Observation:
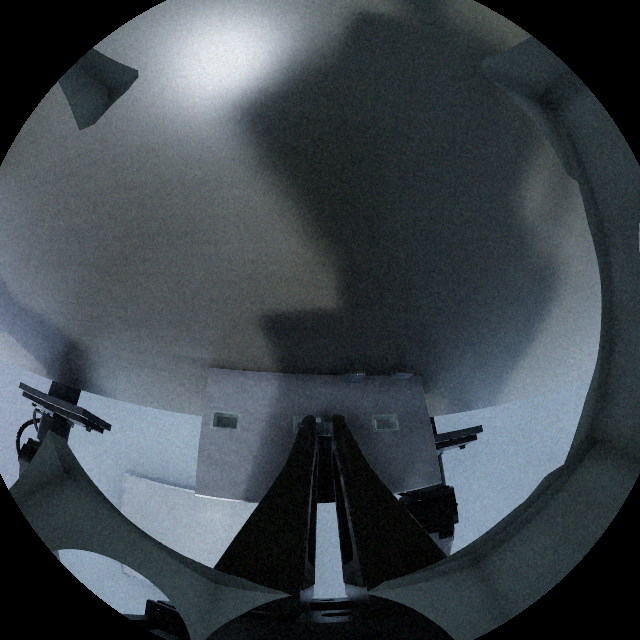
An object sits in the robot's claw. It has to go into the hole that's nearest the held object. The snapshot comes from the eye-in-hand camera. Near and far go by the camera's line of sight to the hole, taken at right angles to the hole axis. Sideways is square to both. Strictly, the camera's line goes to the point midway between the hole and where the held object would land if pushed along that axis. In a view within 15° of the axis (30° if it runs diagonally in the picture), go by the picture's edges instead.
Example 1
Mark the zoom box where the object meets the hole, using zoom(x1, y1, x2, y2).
zoom(280, 380, 380, 480)
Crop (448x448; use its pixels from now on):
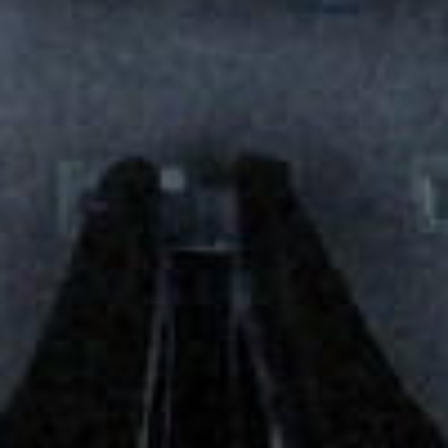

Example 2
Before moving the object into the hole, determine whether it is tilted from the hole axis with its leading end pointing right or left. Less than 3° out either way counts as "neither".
neither

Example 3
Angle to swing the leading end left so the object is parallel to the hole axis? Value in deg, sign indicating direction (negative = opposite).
1

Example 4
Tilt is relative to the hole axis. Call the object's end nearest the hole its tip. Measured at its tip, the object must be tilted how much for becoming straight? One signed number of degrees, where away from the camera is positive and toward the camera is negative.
-16°

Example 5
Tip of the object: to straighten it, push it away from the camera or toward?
Toward

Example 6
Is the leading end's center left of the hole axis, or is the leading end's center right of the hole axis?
right

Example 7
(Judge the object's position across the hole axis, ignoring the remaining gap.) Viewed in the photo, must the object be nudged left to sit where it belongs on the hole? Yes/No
Yes

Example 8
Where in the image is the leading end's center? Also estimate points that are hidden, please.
(195, 222)

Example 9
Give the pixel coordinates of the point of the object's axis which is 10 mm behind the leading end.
(196, 222)

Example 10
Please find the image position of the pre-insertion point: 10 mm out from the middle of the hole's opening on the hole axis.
(141, 178)

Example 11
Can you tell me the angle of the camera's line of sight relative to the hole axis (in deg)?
16

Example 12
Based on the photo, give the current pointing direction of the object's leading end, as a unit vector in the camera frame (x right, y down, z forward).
[0.00, 0.44, 0.90]

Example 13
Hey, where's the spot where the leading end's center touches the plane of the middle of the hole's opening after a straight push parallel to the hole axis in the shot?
(189, 230)
